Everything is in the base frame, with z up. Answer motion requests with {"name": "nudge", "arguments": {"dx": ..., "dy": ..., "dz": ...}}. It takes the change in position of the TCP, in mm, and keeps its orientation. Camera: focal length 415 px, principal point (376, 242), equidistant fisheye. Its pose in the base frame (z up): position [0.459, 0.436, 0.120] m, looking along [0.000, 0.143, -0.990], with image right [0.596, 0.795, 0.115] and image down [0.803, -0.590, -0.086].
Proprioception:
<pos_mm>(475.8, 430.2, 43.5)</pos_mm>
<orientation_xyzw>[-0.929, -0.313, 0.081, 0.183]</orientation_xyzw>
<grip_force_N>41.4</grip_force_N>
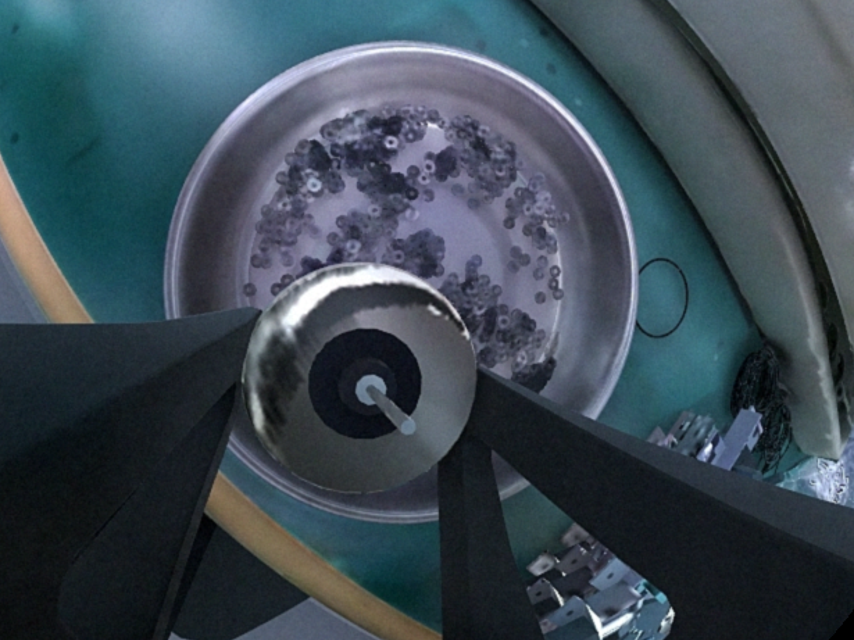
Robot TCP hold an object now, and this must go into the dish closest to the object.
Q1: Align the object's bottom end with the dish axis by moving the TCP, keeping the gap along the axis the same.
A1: {"name": "nudge", "arguments": {"dx": -0.9, "dy": 25.3, "dz": 0.0}}
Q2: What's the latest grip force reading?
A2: 41.4 N
